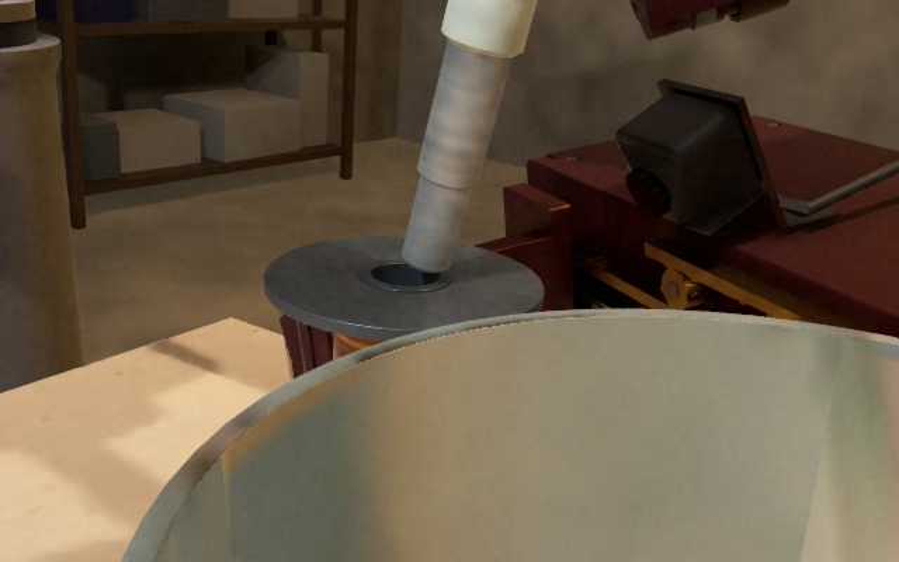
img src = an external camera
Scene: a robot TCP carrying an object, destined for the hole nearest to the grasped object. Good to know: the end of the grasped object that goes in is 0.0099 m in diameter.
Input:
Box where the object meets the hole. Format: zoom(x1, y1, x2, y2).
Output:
zoom(290, 70, 550, 330)
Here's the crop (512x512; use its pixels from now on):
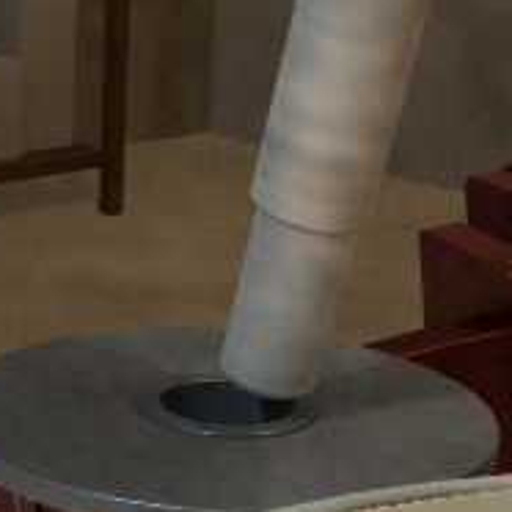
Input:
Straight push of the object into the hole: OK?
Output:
Not yet. Swing the object's back end 10° left and 8° away from the camera, pivoting on its lower end. Shift the object 3.8 mm left. Then slide it straight in.
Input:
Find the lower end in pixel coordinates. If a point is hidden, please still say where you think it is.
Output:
(266, 379)
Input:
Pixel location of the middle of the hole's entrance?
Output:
(227, 402)
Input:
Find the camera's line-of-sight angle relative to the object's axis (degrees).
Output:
65°
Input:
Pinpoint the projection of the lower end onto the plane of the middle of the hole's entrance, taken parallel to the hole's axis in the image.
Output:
(264, 407)
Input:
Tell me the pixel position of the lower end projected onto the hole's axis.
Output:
(229, 374)
